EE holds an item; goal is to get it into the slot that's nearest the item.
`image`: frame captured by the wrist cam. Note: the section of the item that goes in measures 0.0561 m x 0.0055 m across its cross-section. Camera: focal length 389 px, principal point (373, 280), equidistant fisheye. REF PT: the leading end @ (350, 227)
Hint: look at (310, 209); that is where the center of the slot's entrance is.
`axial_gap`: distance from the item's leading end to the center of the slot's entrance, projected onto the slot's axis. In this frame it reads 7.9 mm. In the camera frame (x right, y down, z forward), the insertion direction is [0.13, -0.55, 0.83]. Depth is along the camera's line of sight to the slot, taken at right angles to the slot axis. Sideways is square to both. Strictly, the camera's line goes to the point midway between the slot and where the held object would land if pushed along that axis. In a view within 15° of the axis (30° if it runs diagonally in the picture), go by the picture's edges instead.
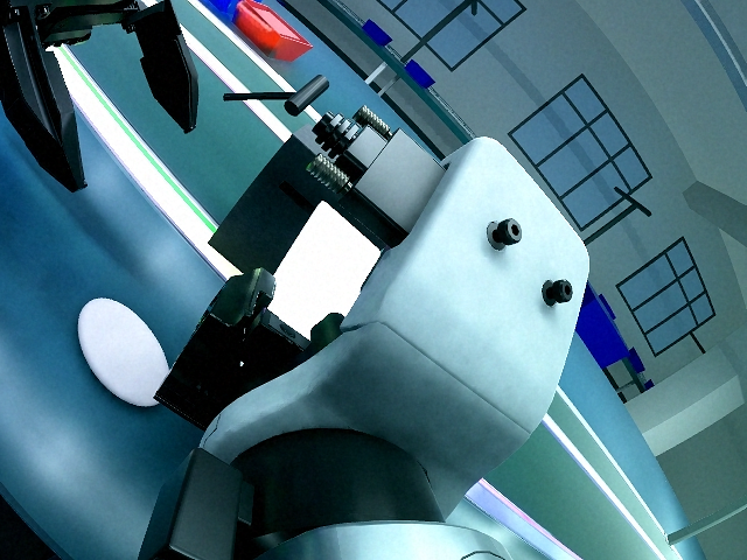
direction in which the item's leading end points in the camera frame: [0.13, -0.55, 0.83]
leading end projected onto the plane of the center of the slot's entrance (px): (352, 223)
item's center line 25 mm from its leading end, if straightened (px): (343, 244)
